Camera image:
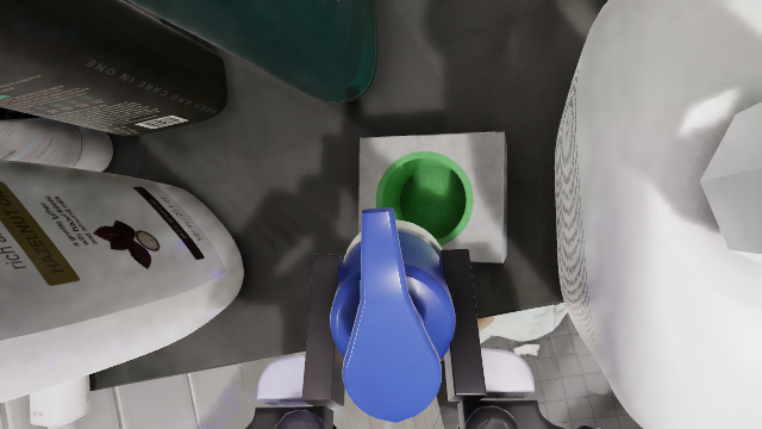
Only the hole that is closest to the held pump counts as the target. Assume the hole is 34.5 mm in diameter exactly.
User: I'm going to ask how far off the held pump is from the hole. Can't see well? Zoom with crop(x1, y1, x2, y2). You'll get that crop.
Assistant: crop(160, 39, 550, 429)
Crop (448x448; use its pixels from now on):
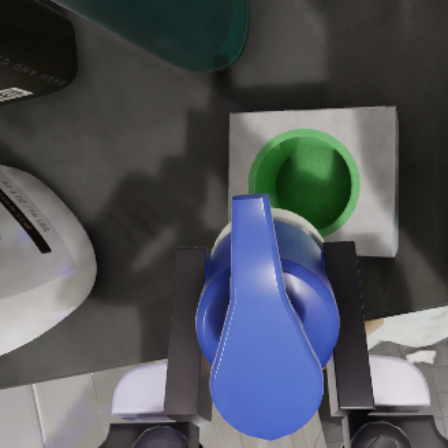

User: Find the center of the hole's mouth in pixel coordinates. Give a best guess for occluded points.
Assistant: (302, 184)

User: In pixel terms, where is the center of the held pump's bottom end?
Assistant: (270, 262)

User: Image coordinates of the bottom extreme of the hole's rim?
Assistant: (302, 233)

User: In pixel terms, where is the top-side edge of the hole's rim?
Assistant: (302, 135)

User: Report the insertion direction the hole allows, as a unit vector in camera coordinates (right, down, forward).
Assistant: [0.29, 0.01, 0.96]

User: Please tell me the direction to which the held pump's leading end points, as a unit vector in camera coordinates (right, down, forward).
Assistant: [0.03, -0.24, 0.97]

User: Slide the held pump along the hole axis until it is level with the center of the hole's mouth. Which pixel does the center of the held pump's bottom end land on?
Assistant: (299, 251)

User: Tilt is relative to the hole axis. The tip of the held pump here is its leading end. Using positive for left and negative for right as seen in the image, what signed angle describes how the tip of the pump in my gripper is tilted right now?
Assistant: 14.4°

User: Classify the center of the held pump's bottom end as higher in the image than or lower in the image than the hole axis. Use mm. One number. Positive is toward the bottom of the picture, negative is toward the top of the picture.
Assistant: 23.6

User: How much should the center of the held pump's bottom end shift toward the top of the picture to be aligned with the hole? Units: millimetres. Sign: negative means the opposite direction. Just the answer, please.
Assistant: 23.6

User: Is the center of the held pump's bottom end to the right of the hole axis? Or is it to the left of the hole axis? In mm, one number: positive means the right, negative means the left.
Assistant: -1.2

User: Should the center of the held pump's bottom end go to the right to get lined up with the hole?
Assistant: yes

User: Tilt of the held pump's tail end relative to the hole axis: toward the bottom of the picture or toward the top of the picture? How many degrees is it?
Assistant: 14.4° down
